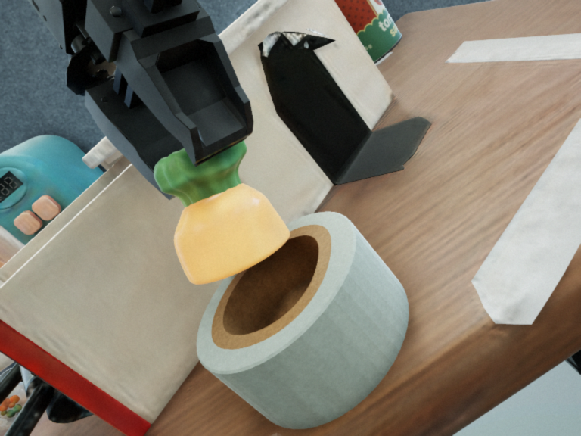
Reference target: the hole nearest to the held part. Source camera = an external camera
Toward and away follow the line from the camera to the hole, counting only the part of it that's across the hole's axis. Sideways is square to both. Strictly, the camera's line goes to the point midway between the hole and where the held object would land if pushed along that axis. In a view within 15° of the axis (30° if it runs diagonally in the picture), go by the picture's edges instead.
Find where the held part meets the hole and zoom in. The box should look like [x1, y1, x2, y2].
[120, 140, 370, 390]
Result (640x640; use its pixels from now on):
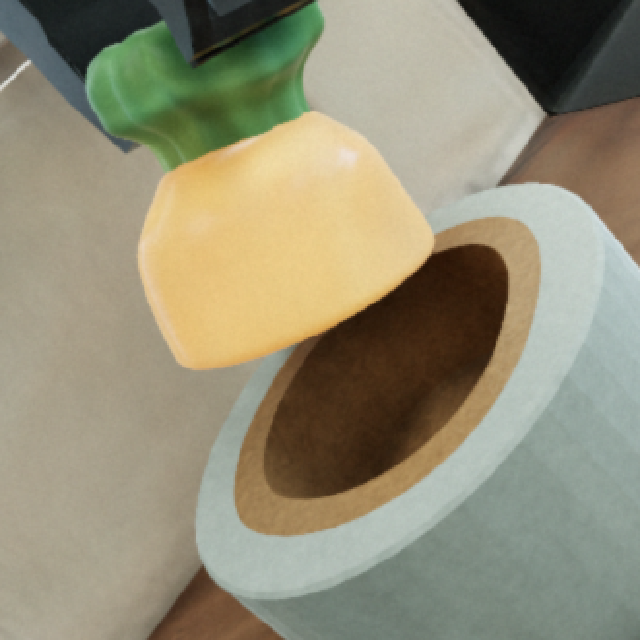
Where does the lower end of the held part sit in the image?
(313, 302)
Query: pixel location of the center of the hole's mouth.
(385, 364)
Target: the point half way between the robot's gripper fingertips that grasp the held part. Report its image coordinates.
(213, 95)
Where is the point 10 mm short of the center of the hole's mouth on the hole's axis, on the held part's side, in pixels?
(335, 314)
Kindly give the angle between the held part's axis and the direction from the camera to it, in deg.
78.3 degrees
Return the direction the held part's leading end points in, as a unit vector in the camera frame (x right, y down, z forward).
[0.41, 0.90, 0.17]
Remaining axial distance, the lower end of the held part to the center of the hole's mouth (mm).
8.3 mm
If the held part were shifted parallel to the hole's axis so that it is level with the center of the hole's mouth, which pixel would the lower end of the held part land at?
(351, 341)
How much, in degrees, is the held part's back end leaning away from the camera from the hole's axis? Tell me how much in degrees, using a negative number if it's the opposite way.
9.8
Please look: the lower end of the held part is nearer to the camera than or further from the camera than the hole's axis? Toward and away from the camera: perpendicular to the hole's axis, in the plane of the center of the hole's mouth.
Further
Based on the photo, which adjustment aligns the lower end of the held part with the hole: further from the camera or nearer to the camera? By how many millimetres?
Nearer, 12.3 mm
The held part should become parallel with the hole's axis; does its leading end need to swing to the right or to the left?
Right
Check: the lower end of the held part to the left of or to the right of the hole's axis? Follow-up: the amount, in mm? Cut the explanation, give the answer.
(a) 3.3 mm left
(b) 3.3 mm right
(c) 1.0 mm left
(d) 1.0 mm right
c
